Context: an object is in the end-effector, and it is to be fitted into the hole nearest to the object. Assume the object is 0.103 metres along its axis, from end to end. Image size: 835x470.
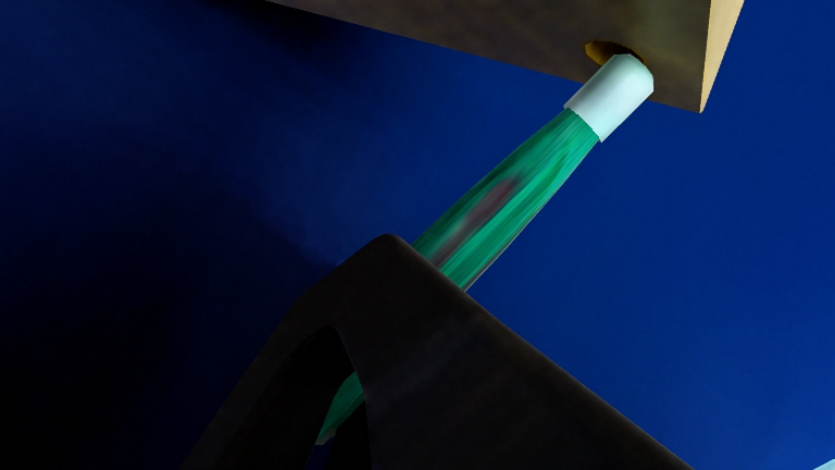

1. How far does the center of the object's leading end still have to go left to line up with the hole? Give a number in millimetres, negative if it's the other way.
2.9
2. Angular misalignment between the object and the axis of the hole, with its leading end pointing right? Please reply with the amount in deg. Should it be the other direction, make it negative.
24
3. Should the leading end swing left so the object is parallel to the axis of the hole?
yes
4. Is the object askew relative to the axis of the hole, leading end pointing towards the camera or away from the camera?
towards
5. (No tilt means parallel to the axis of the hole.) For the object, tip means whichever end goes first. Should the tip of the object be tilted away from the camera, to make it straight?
Yes
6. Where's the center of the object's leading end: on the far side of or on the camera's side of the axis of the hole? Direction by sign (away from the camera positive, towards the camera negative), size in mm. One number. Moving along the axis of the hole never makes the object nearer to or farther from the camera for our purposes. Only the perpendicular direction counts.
-4.4
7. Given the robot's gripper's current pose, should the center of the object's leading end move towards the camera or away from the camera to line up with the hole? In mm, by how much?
away, 4.4 mm
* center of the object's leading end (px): [641, 65]
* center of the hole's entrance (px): [614, 56]
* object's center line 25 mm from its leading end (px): [467, 238]
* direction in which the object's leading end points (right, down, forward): [0.70, -0.70, -0.10]
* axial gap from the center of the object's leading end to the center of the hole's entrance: 1.9 mm
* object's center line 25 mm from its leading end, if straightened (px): [552, 291]
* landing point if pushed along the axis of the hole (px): [647, 48]
